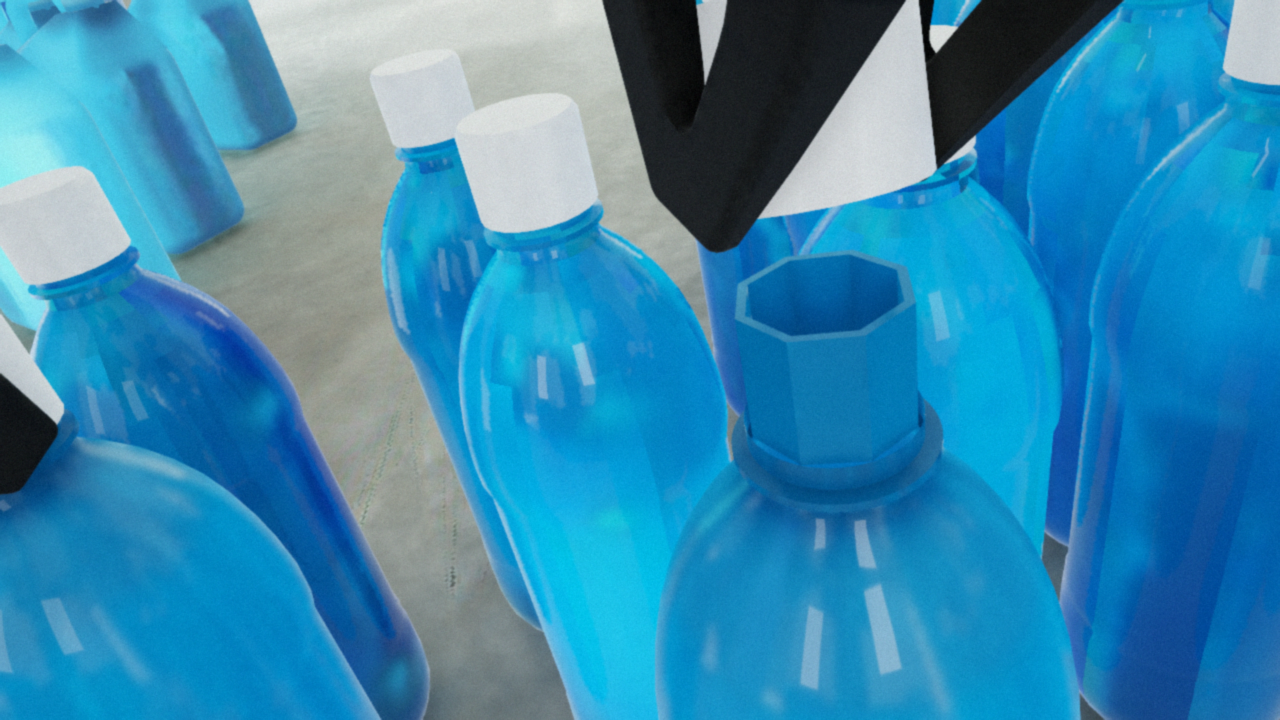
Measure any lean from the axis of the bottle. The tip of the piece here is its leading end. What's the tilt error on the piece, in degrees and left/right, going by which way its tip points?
4° right
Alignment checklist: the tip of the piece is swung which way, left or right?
right
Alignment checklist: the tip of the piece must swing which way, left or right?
left
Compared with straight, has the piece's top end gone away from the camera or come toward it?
Away
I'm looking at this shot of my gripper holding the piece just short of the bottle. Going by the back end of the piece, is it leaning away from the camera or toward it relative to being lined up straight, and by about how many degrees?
Away from the camera, 15°
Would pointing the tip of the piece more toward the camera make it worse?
Yes
